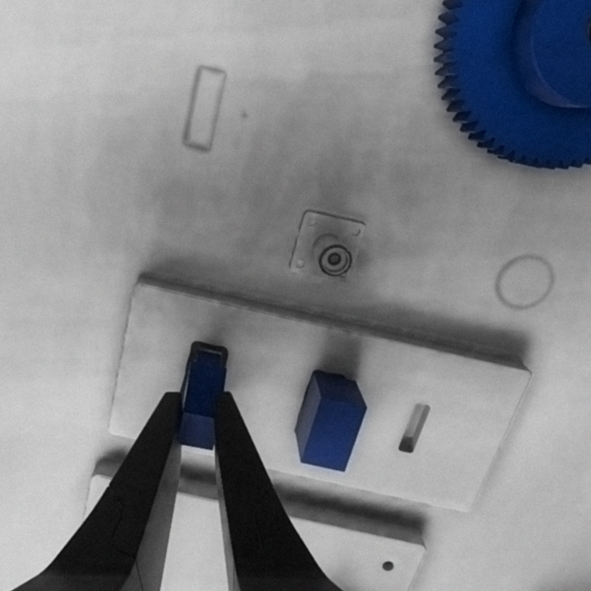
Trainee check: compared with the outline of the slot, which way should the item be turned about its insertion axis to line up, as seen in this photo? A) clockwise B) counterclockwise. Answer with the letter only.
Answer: A
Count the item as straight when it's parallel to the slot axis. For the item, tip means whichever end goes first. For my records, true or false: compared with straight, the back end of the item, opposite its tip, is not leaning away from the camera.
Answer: False
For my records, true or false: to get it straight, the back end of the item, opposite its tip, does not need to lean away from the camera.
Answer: True
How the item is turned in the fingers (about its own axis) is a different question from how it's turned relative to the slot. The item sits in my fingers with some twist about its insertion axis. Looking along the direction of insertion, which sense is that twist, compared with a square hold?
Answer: Clockwise
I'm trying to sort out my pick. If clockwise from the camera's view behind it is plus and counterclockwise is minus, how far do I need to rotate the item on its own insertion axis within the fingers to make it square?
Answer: -12°
